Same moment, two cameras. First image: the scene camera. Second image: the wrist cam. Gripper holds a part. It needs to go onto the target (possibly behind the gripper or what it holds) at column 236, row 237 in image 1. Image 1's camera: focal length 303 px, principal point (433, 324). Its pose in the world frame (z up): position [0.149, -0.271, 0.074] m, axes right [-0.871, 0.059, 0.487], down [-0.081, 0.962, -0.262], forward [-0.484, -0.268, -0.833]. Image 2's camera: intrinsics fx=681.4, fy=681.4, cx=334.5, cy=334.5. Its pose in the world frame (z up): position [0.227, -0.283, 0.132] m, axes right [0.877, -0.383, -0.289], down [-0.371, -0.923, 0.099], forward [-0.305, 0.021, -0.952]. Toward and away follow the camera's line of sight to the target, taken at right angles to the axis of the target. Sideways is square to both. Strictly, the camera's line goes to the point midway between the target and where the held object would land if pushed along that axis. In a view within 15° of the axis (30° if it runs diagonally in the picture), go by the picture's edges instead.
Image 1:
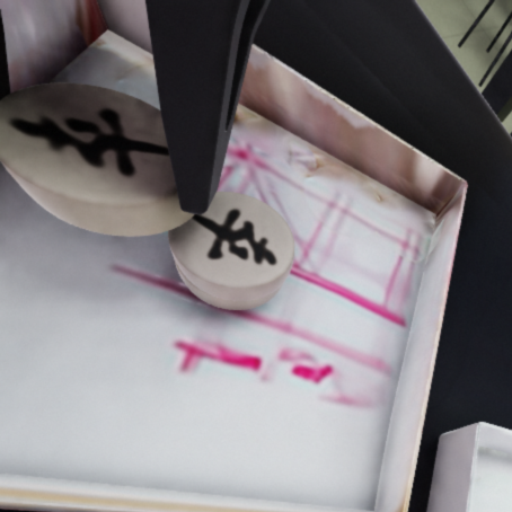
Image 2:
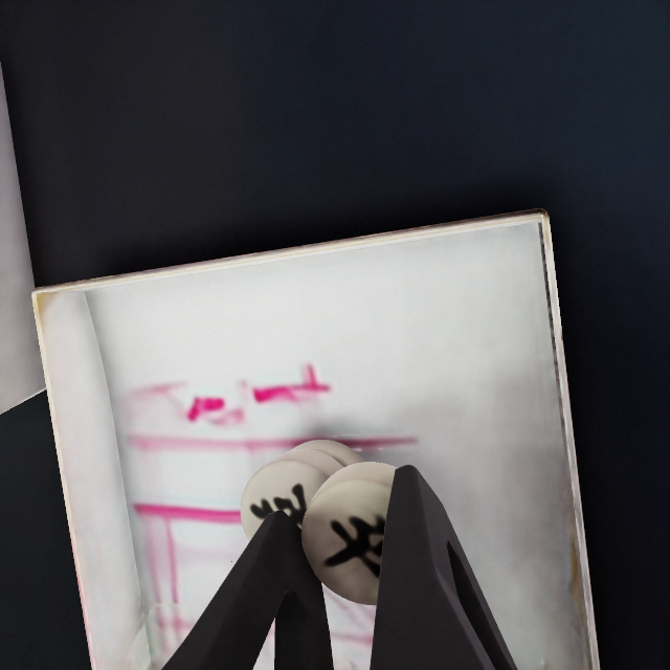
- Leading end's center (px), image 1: (124, 182)
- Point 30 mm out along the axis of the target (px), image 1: (227, 144)
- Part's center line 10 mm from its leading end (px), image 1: (105, 142)
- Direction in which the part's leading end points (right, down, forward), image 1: [-0.48, 0.34, 0.81]
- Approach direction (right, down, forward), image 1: [-0.49, 0.26, 0.83]
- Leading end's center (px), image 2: (375, 521)
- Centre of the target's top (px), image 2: (292, 518)
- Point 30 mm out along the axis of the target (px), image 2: (234, 576)
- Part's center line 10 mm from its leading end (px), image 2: (365, 543)
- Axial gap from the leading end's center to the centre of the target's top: 4.7 mm
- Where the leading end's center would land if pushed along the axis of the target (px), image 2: (381, 513)
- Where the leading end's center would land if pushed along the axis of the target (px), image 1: (132, 197)
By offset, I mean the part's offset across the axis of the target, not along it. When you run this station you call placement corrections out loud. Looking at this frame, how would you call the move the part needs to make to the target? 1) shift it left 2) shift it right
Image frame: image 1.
2
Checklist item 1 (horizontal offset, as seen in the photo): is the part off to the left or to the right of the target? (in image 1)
Left
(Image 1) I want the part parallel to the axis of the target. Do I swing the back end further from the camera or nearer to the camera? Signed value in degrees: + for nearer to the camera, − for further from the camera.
4
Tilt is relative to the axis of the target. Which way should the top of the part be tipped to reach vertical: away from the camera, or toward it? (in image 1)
toward
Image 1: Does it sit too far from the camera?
Yes.
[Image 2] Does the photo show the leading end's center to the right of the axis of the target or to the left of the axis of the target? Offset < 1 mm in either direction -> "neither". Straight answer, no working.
Right
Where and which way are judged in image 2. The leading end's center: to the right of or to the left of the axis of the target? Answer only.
Right
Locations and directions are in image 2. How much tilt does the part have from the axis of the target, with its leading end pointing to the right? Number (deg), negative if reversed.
-2
